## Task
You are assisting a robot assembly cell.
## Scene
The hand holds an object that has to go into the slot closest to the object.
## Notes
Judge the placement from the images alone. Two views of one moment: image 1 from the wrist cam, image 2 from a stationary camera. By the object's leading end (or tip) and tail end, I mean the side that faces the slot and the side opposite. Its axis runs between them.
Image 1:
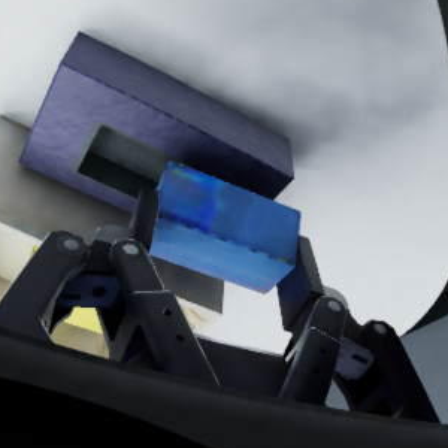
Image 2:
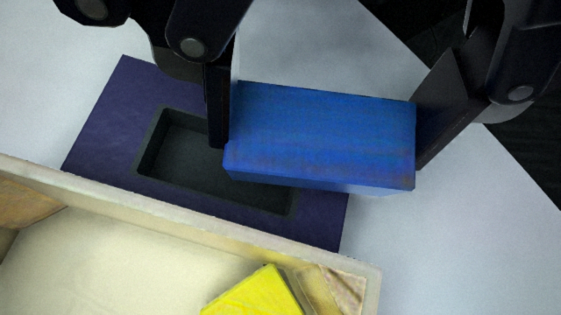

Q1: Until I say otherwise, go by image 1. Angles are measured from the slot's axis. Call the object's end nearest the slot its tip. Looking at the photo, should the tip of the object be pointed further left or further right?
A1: It should be pointed further left.

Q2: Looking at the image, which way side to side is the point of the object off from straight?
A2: Right

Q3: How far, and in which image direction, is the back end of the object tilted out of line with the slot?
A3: 7° to the left

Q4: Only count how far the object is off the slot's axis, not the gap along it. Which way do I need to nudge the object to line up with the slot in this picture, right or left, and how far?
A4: Left, 33.1 mm

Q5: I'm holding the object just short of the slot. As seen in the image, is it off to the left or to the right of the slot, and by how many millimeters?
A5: To the right, 33.1 mm

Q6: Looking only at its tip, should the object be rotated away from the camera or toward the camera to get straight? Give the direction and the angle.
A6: Away from the camera, 9°

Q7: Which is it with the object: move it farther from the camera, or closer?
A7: Move it closer to the camera, 3.0 mm.

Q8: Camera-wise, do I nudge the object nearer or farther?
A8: nearer

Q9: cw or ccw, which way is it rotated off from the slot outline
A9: ccw
